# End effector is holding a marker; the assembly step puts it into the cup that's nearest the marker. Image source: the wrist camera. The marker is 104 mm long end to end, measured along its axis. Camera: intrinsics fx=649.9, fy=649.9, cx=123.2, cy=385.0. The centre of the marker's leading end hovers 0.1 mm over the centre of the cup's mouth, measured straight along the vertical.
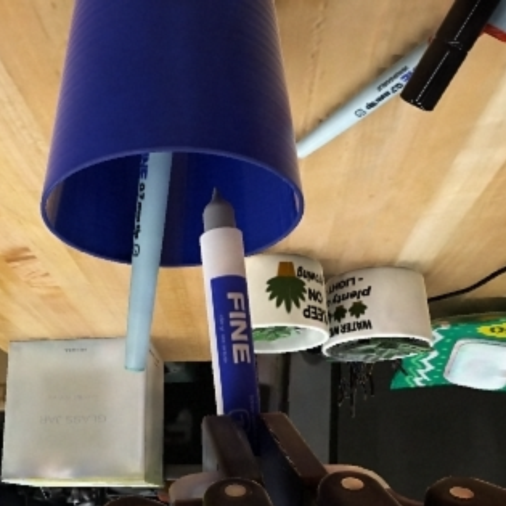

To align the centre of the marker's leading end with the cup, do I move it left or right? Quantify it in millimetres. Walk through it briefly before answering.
Leading end at [215, 187], cup at [170, 219]
Gap along the axis ≈ 0.1 mm
Pushed straight in, it lands at [215, 187]
Its miss has a component of 45.4 px right
Scale that way ≈ 3.36 px/mm
Offset = 45.4 / 3.36 = 13.5 mm
Answer: Left, 13.5 mm
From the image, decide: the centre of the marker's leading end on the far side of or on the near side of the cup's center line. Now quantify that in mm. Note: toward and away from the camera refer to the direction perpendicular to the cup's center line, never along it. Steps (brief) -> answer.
Leading end at [215, 187], cup at [170, 219]
Gap along the axis ≈ 0.1 mm
Pushed straight in, it lands at [215, 187]
Its miss has a component of 31.1 px to the near side
Scale that way ≈ 1.56 px/mm
Offset = 31.1 / 1.56 = 19.9 mm
Answer: Near side, 19.9 mm
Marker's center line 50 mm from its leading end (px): [232, 358]
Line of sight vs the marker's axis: 62 degrees
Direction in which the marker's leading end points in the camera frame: [-0.06, -0.98, 0.21]
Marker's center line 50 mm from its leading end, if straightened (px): [216, 359]
